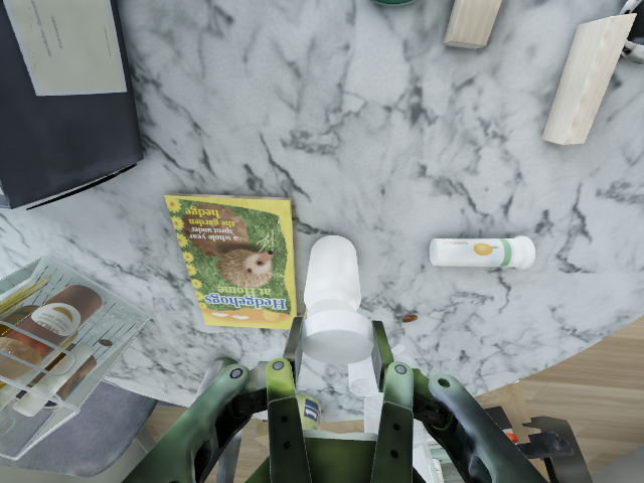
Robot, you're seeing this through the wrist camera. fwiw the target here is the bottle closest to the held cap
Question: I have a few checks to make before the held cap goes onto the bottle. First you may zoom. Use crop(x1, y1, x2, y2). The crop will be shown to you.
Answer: crop(240, 180, 440, 380)
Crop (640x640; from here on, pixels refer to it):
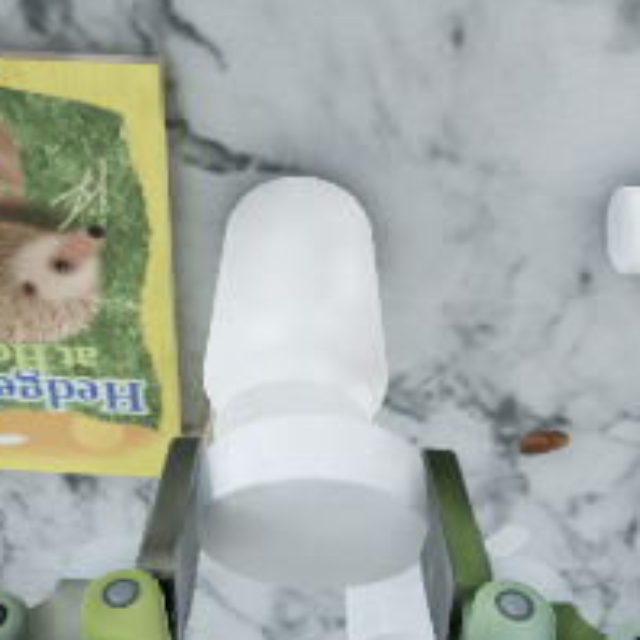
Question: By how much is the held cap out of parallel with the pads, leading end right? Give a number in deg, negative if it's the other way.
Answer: 0
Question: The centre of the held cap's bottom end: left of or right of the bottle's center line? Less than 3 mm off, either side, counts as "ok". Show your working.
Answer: Leading end at [312, 478], bottle at [293, 436]
Gap along the axis ≈ 33.7 mm
Pushed straight on, it lands at [312, 365]
Its miss has a component of 18.2 px right
Scale that way ≈ 4.0 px/mm
Offset = 18.2 / 4.0 = 4.6 mm
=> Right
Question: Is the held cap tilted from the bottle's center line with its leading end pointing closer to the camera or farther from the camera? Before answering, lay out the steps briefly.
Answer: If it were straight, the held cap would be seen about 51° from end-on
It's seen about 61° from end-on
Its back end leans 61 - 51 = 10° farther from the camera, so its leading end points closer to the camera
=> Closer
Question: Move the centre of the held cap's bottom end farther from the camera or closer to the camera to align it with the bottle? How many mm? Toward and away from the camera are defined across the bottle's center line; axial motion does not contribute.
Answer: Farther, 25.1 mm
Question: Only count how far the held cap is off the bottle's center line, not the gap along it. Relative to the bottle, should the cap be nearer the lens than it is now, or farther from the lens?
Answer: Farther
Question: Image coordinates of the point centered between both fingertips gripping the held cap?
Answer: [312, 472]
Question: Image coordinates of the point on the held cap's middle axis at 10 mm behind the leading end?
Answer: [312, 525]
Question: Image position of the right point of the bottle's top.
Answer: [373, 439]
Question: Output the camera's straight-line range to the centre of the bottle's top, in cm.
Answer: 21.8 cm
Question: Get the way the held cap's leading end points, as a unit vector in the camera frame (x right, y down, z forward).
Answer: [0.05, -0.66, 0.75]
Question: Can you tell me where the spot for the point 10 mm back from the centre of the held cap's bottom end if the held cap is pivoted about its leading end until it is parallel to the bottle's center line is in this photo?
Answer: [312, 520]
